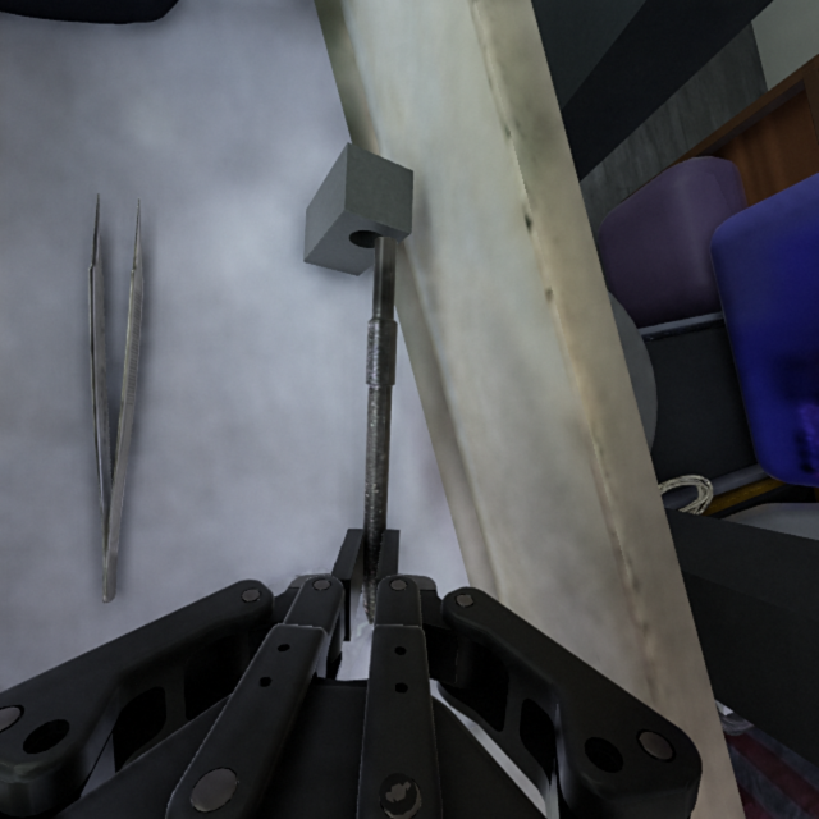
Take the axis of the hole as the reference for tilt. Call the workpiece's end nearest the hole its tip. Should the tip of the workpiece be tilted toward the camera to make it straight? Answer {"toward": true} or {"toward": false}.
{"toward": false}
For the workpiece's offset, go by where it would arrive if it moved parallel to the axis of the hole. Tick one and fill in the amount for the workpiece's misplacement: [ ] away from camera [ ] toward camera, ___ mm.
Toward camera, 6.3 mm
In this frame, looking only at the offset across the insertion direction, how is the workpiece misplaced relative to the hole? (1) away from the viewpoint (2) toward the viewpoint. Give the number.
2
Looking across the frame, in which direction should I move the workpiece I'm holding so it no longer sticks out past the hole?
To the left.
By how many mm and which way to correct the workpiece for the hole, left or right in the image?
7.1 mm left
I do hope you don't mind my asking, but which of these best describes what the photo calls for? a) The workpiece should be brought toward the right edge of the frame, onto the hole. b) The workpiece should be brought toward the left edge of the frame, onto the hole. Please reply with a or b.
b
